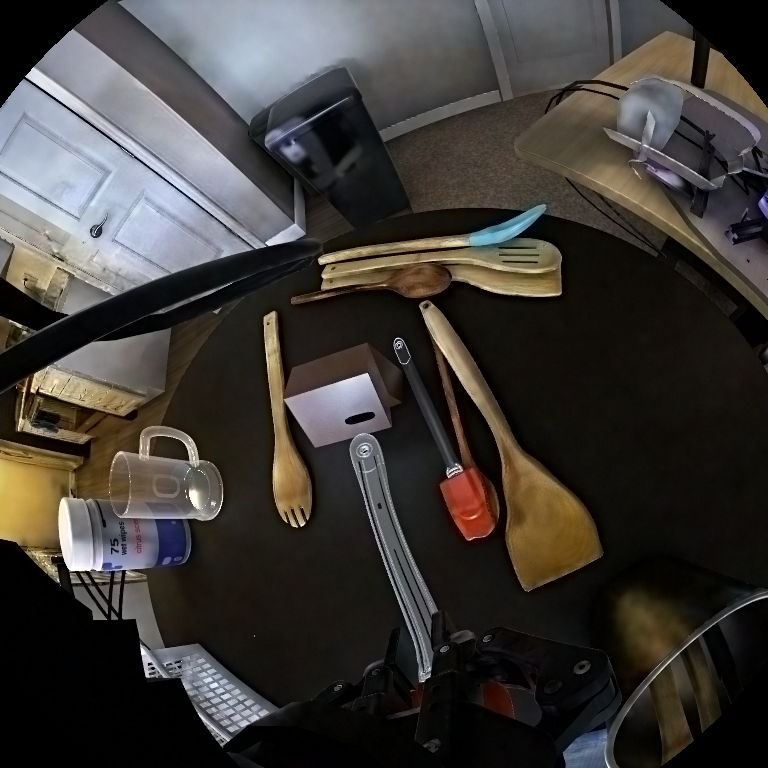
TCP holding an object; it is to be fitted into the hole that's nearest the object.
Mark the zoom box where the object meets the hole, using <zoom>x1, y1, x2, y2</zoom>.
<zoom>280, 370, 440, 530</zoom>
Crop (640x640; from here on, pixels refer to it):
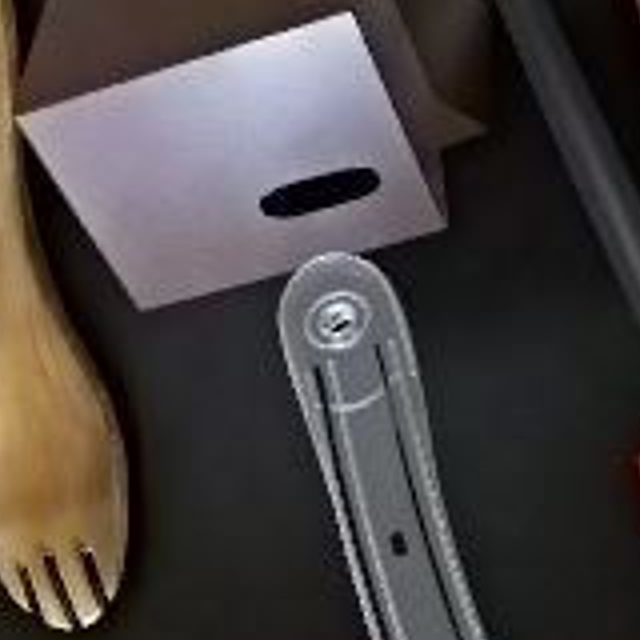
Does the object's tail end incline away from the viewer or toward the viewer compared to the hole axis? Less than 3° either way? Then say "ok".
away
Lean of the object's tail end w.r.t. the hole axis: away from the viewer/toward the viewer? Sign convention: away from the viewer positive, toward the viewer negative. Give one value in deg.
+6
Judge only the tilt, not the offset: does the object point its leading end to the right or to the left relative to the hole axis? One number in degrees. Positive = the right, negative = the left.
-13
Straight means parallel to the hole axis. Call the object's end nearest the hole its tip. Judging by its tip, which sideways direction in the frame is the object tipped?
Left
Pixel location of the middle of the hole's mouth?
(319, 193)
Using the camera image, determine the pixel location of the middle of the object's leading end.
(320, 261)
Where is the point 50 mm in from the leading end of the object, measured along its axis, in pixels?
(389, 482)
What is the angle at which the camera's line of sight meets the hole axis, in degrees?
41°
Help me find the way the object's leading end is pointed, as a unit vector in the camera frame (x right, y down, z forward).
[-0.27, -0.64, 0.71]
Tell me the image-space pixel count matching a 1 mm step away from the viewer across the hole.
3.7
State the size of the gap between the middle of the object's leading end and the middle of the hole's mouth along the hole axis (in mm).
20.2 mm
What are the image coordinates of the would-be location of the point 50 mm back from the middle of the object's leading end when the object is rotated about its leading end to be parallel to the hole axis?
(321, 471)
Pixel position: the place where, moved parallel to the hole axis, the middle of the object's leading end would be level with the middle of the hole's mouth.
(320, 192)
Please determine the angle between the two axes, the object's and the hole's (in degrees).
14°
